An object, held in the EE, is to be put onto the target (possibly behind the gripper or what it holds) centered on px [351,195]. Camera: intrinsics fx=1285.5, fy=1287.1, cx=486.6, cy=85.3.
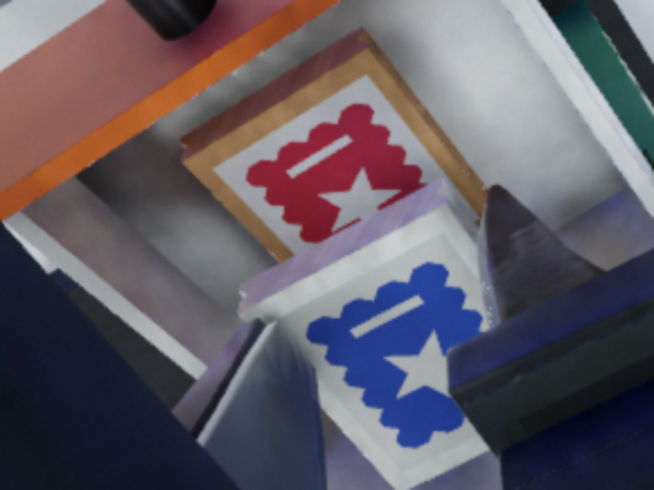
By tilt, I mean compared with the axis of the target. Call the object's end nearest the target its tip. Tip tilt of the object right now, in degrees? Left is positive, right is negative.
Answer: -6°
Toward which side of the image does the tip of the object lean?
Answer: Right
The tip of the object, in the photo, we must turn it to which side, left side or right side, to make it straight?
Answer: left
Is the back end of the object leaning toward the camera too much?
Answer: Yes
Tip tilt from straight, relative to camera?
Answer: 5° away from the camera.
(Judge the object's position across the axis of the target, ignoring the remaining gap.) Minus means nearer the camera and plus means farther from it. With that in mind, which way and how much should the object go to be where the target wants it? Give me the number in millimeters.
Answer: -8 mm
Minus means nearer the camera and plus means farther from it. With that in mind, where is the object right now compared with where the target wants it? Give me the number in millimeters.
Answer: +8 mm
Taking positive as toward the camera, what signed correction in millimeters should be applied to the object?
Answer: +8 mm
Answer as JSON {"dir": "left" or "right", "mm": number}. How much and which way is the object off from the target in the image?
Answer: {"dir": "right", "mm": 4}
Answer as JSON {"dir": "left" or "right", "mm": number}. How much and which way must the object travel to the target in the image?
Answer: {"dir": "left", "mm": 4}
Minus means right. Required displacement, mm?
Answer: 4 mm
